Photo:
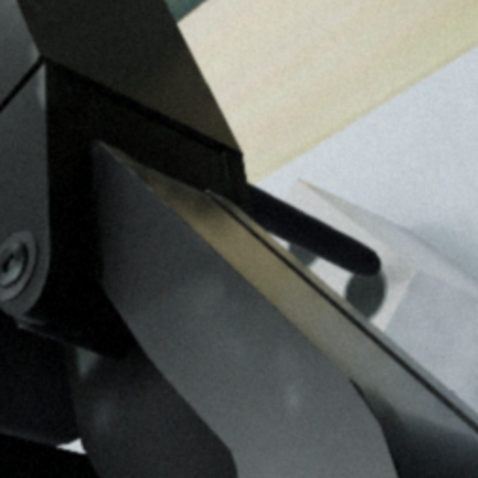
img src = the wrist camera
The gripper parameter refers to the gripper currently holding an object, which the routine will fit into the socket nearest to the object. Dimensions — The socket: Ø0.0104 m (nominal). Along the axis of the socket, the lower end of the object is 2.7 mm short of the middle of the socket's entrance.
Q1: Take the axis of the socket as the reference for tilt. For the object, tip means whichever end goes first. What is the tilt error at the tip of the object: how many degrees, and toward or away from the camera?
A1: 2° away from the camera
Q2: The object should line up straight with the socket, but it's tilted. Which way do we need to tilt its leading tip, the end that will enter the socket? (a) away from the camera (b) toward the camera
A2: b
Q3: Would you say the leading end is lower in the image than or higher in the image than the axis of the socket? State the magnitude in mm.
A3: 5 mm higher
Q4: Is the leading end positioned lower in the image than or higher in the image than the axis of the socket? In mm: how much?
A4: 5 mm higher
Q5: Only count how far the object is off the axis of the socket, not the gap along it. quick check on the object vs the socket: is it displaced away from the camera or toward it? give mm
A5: toward the camera, 4 mm
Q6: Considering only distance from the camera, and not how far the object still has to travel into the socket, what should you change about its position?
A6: Move it farther from the camera
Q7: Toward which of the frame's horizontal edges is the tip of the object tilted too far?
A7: Toward the bottom edge
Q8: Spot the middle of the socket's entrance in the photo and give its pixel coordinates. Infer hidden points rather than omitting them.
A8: [364, 293]
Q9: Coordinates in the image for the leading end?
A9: [376, 268]
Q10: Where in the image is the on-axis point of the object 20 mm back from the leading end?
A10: [306, 232]
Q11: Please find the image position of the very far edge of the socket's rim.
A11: [347, 285]
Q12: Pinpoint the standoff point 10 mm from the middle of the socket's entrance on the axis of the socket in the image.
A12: [328, 278]
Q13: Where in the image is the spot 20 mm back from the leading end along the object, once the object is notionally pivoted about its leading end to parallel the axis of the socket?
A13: [302, 236]
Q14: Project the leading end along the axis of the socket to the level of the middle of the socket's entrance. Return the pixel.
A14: [386, 272]
